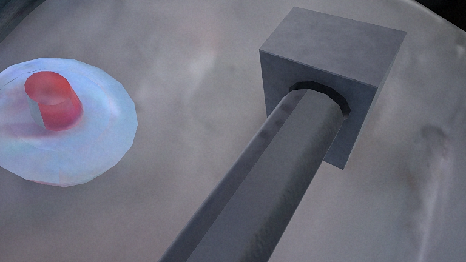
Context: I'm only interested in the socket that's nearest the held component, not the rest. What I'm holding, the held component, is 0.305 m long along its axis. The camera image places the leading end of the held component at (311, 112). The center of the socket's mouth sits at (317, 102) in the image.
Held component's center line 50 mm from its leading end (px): (272, 173)
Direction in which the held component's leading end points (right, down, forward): [0.54, -0.65, 0.53]
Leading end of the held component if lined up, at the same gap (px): (309, 115)
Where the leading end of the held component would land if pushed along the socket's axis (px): (319, 99)
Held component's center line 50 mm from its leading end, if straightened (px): (268, 180)
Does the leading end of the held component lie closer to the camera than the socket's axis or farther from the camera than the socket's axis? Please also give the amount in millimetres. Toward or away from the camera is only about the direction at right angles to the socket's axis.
Closer, 3.7 mm
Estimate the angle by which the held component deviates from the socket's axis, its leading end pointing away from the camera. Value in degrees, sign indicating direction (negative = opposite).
11
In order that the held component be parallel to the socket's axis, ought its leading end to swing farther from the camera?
No
